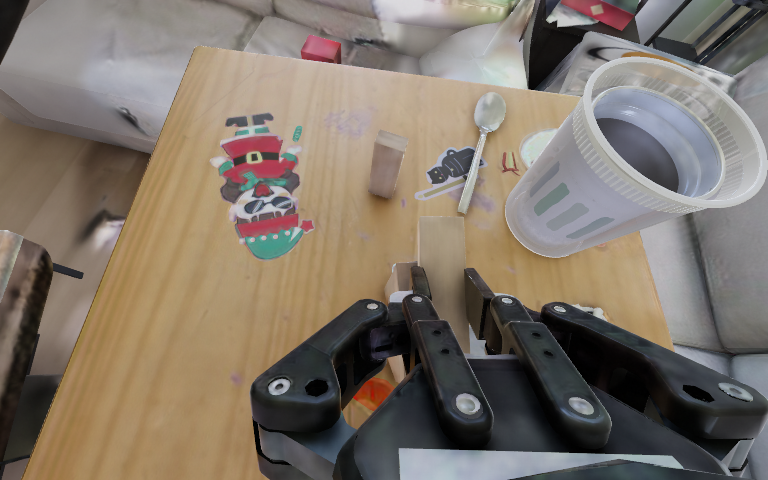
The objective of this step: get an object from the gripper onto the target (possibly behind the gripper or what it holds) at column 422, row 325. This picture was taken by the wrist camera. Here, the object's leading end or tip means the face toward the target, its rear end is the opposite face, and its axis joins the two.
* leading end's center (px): (439, 286)
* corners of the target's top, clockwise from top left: (395, 261), (436, 261), (452, 397), (405, 401)
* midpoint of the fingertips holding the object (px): (440, 283)
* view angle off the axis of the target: 14.7°
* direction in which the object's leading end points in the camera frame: [0.01, 0.26, 0.96]

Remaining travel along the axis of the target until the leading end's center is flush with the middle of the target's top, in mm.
Hard to tell from nearly end-on: about 0 to 16 mm. A side view would settle it.

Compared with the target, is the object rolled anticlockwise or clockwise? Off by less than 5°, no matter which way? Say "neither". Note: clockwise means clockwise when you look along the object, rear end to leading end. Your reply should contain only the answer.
neither

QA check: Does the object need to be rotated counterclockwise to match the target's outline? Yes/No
Yes

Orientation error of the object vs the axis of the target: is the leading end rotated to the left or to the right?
right

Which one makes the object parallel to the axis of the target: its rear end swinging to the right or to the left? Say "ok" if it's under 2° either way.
right

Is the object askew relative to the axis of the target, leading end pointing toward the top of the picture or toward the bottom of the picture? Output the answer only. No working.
up

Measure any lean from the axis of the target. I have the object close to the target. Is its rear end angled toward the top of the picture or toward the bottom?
Bottom

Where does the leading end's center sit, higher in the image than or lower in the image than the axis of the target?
higher

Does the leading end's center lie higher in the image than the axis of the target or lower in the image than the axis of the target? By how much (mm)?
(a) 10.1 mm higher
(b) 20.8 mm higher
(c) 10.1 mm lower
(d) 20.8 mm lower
b
